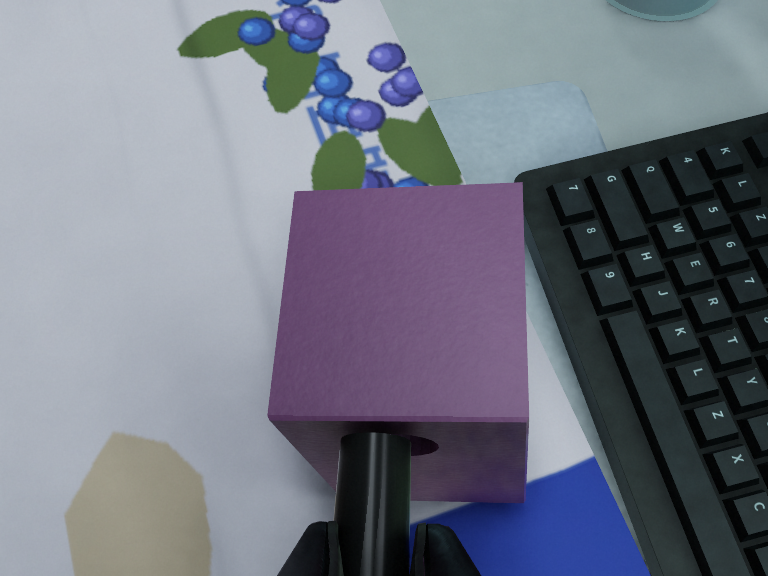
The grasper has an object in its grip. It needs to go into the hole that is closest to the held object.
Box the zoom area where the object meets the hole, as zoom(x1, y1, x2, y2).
zoom(170, 286, 460, 576)
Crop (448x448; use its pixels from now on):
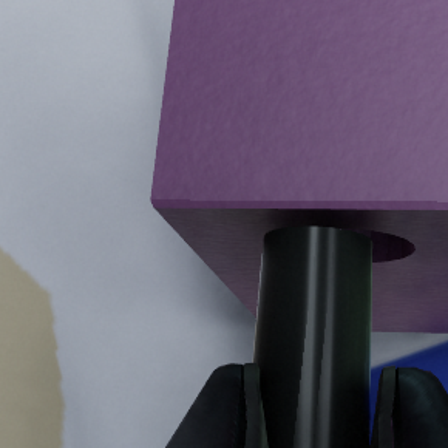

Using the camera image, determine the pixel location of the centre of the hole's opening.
[351, 246]

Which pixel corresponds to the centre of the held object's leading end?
[317, 239]

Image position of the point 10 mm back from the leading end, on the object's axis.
[311, 365]

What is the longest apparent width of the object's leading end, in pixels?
110

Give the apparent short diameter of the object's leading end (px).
26

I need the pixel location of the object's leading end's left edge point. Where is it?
[263, 237]

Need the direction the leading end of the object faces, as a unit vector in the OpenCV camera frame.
[0.05, -0.91, 0.41]

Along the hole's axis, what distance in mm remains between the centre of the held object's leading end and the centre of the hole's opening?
1.1 mm

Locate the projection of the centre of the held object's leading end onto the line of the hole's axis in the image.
[350, 259]

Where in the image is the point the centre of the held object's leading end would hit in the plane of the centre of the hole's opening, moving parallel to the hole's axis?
[318, 226]

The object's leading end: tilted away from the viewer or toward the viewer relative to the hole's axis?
Toward

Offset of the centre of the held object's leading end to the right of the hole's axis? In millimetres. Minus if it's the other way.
-2.9

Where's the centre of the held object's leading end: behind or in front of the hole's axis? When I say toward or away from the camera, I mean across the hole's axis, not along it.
In front

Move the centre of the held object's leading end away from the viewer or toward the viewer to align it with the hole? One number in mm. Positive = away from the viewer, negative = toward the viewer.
5.7
